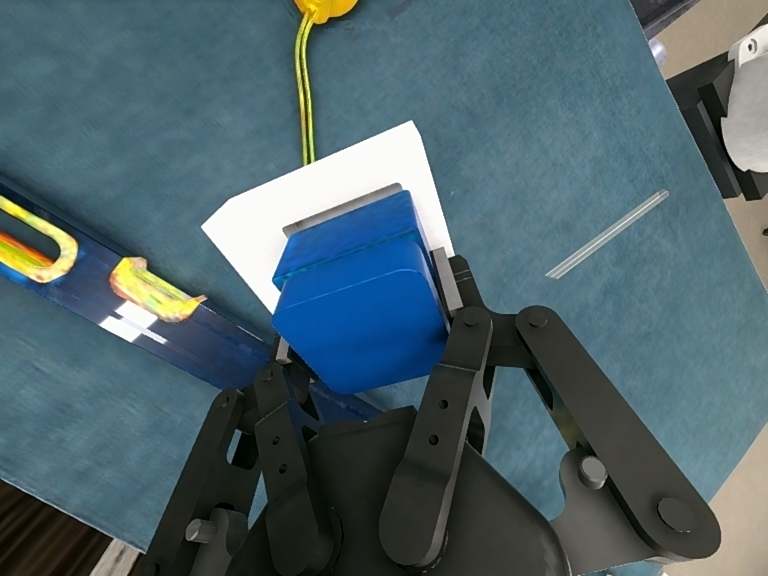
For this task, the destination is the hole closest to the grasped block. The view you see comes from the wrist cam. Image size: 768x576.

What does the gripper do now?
Swing the grasped block's rear end 3° toward the camera, pivoting on its leading end. Shift the grasped block 0.004 m left and 0.001 m toward the camera. Then guide it straight in.
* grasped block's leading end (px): (371, 263)
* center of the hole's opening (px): (363, 258)
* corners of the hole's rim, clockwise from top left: (280, 228), (399, 180), (436, 284), (337, 315)
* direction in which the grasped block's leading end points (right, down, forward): [-0.02, -0.64, 0.77]
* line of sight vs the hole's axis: 31°
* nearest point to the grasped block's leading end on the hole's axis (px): (363, 262)
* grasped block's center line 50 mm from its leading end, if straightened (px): (370, 331)
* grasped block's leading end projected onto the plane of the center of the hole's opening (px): (371, 259)
